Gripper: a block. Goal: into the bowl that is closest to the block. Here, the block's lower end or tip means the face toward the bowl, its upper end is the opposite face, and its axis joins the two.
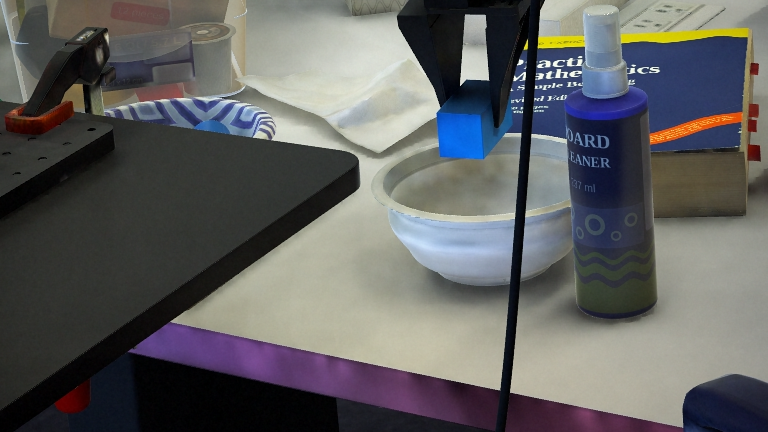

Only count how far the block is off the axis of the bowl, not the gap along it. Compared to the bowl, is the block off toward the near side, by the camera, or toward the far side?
Toward the near side, 17 mm.
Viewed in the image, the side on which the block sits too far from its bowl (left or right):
Left
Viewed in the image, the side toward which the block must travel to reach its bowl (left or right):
Right
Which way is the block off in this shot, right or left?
It's off to the left.
